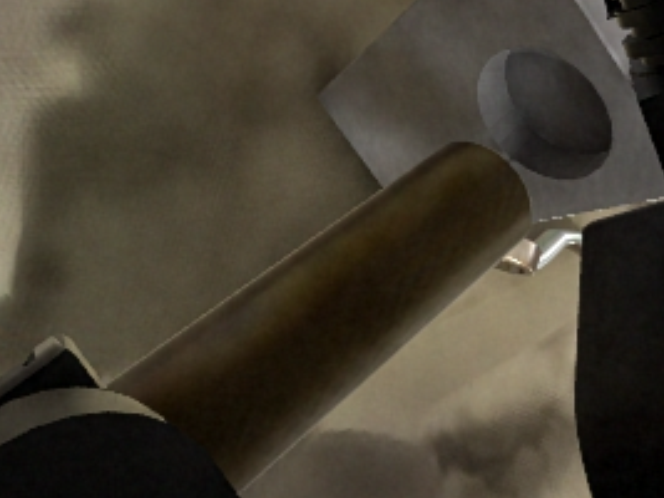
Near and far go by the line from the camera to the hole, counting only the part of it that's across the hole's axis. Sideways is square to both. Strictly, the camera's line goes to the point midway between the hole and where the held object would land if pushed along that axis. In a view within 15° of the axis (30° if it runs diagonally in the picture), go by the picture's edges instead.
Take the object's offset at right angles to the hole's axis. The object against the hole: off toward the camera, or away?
away

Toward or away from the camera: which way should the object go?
Toward the camera

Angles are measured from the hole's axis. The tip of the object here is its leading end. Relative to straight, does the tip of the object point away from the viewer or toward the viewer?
away

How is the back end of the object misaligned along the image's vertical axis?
Tilted up

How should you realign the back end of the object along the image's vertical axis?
Tilt it down

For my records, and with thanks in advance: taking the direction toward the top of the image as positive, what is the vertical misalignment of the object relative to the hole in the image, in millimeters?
-3.7 mm

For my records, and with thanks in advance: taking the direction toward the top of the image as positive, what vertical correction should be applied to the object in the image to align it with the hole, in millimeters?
+3.7 mm
